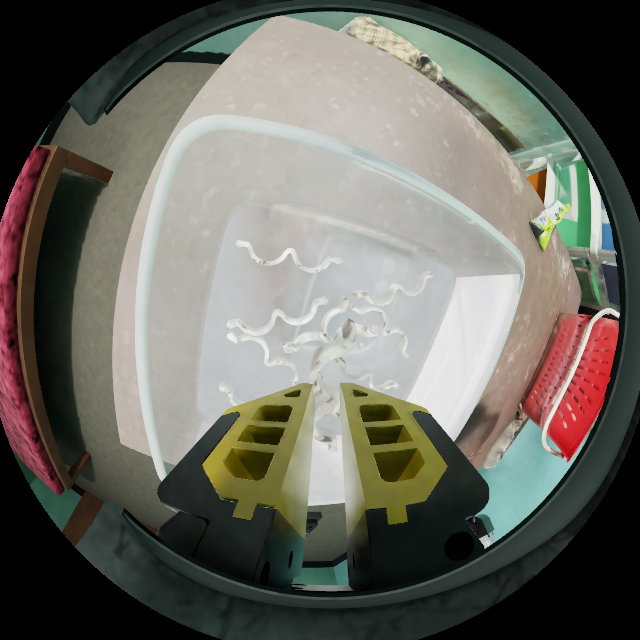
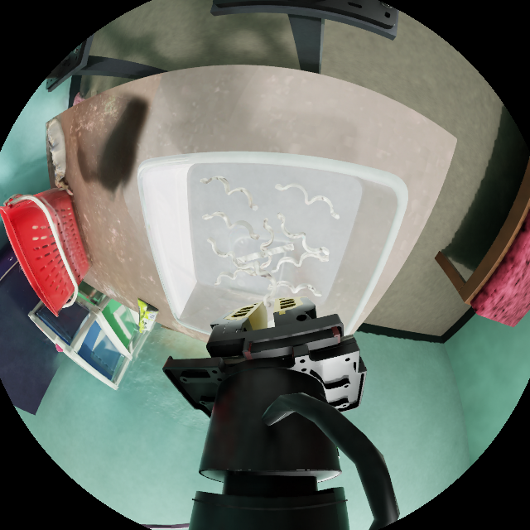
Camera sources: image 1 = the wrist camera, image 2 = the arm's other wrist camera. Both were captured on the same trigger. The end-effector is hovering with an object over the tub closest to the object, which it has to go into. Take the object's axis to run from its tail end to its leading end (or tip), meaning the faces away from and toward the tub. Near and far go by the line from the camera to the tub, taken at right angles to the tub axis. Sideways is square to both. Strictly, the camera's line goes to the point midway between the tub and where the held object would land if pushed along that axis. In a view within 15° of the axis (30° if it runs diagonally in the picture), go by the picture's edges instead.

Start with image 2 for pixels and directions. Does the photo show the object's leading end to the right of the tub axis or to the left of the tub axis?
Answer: right

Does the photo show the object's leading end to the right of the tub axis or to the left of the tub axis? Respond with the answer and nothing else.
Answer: right

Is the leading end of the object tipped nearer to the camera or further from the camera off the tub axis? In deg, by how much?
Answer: further, 14°

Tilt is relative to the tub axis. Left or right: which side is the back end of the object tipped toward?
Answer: Right

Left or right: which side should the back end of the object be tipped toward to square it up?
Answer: Left
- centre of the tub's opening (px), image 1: x=363, y=395
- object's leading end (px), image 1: x=326, y=394
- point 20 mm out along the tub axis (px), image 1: x=378, y=418
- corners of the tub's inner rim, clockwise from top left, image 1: x=188, y=123, x=526, y=263, x=422, y=483, x=170, y=487
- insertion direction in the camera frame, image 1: [-0.21, -0.29, 0.93]
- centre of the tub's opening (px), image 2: x=247, y=282
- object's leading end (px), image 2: x=270, y=297
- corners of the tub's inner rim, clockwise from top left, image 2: x=136, y=169, x=402, y=187, x=330, y=358, x=178, y=323
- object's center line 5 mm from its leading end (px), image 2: x=270, y=300
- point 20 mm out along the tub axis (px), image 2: x=240, y=296
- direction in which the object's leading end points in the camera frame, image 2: [0.04, -0.39, 0.92]
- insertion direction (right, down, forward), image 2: [0.22, -0.56, 0.80]
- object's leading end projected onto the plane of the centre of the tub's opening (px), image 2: x=272, y=291
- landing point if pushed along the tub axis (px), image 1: x=322, y=383

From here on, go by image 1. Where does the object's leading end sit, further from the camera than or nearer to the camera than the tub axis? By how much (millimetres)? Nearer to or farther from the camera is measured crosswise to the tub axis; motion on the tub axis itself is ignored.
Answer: nearer, 20 mm

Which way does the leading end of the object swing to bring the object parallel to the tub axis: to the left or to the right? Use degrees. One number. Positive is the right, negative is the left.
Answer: -15

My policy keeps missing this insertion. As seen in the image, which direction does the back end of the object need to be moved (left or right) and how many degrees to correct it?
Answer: Right, 15 degrees
